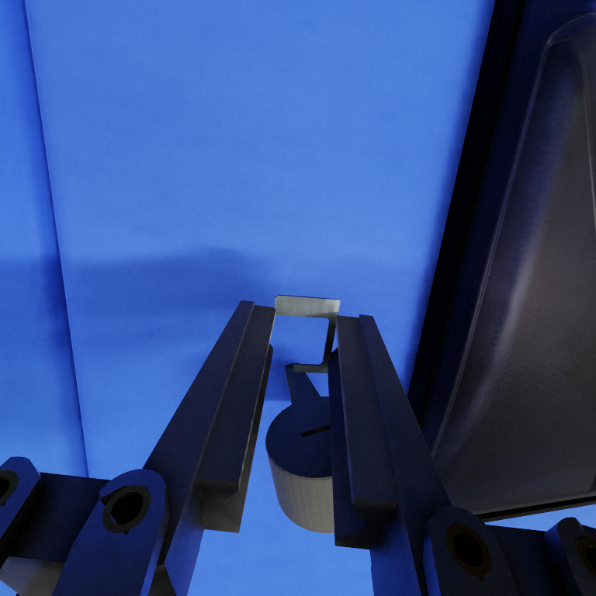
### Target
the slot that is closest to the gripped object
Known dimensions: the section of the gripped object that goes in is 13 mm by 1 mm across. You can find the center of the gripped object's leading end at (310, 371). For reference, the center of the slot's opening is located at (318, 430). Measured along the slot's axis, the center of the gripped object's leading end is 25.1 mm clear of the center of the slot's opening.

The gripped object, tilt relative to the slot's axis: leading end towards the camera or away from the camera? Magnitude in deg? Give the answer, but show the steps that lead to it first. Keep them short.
Leading end at (310, 371)
20 mm back along its center line: (317, 322)
If it were straight, that would be at (302, 322)
The difference has a component of 1.0 px towards the camera
At about 1.1 px/mm, that's 1.0 / 1.1 = 0.9 mm
Its back end leans asin(0.9 / 20) = 3° that way, so its leading end points away from the camera
Answer: 3 degrees away
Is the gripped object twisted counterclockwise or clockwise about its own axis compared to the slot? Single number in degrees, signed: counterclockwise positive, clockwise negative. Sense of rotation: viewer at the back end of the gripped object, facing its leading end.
-7
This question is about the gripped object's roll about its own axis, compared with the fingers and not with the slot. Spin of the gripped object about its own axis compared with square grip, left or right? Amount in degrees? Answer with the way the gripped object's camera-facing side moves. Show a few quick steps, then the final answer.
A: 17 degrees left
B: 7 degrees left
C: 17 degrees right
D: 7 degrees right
Across its leading end, its midline runs from (292, 371) to (327, 372)
Square in the fingers, that would run from (292, 369) to (327, 373)
So it's rolled about 7° right
Answer: D
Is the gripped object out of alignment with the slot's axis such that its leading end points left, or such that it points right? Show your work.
Leading end at (310, 371)
20 mm back along its center line: (317, 322)
If it were straight, that would be at (302, 322)
The difference has a component of 14.7 px right
At about 2.88 px/mm, that's 14.7 / 2.88 = 5.1 mm
Its back end leans asin(5.1 / 20) = 15° that way, so its leading end points left
Answer: left
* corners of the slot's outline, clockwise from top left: (300, 433), (335, 423), (337, 427), (301, 437)
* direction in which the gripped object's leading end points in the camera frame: [-0.11, 0.94, 0.33]
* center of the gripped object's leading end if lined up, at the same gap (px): (310, 374)
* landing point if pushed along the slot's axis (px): (318, 427)
